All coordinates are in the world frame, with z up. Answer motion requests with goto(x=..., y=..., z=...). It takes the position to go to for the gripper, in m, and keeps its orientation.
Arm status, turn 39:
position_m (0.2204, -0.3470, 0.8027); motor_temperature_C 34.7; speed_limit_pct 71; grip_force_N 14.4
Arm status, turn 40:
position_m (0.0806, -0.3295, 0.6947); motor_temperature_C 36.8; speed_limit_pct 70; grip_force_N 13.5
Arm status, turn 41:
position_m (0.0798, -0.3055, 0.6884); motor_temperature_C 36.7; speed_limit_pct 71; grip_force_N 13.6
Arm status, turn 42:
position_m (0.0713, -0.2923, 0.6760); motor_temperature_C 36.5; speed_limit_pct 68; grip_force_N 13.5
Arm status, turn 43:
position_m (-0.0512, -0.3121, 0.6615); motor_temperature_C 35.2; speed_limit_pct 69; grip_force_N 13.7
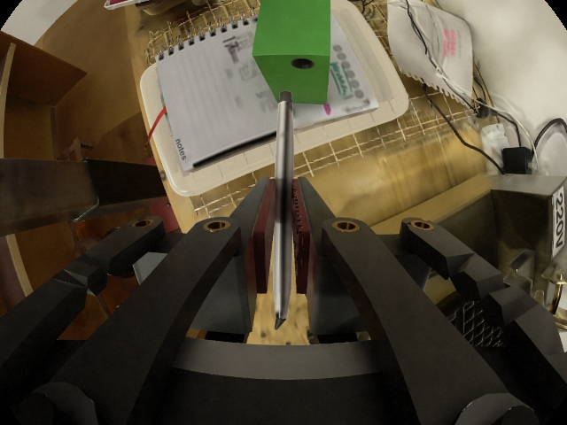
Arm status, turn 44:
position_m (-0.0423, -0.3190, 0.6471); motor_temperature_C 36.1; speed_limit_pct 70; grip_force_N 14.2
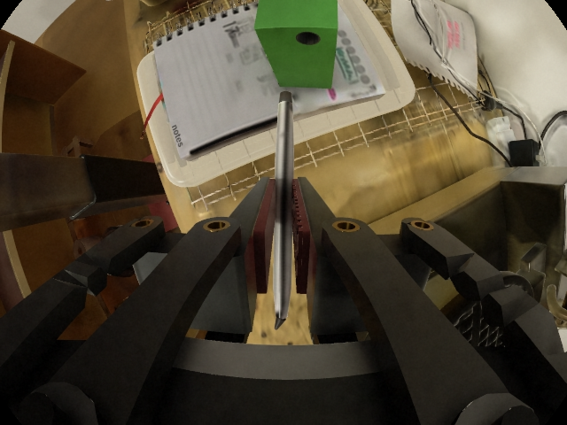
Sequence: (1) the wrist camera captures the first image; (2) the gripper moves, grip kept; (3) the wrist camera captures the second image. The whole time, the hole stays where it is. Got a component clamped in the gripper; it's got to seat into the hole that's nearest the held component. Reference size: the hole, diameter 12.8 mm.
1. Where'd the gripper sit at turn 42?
(0.0713, -0.2923, 0.6760)
